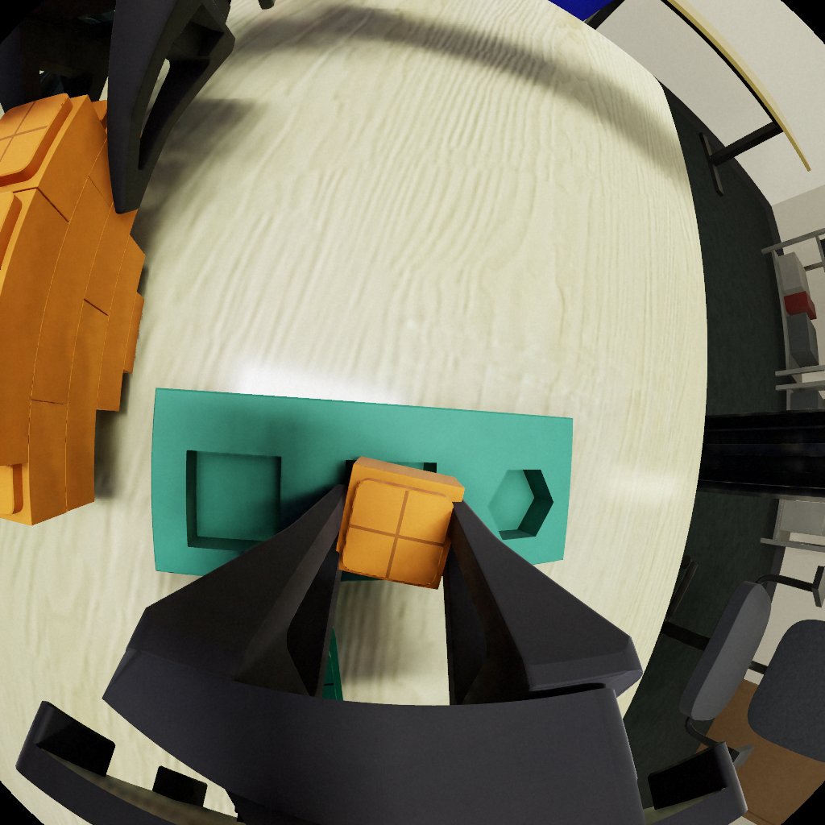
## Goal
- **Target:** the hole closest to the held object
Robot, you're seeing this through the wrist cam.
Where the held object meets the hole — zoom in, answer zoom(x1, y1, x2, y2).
zoom(290, 380, 480, 570)
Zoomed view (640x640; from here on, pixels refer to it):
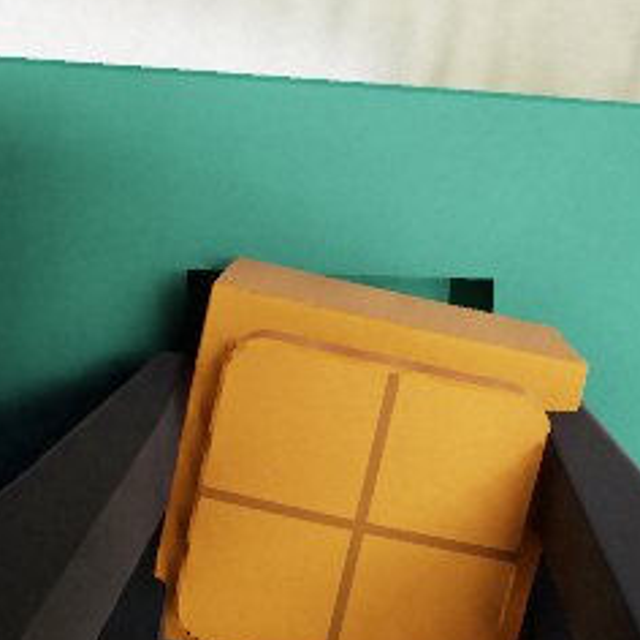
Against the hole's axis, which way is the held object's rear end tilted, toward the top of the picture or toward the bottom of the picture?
down
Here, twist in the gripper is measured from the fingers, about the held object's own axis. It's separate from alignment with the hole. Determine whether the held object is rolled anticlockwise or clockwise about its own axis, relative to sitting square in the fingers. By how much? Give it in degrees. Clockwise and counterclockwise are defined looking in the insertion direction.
10° clockwise
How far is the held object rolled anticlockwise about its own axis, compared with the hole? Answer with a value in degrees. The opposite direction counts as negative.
-10
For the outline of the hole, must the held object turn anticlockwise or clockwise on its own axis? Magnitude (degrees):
10° anticlockwise
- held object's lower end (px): [361, 449]
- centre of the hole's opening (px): [338, 433]
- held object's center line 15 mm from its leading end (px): [360, 494]
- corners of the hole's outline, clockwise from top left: [187, 268], [494, 278], [478, 578], [177, 587]
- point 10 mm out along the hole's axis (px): [364, 453]
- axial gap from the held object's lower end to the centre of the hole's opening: 7.5 mm
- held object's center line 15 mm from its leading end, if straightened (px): [406, 484]
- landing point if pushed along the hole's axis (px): [341, 434]
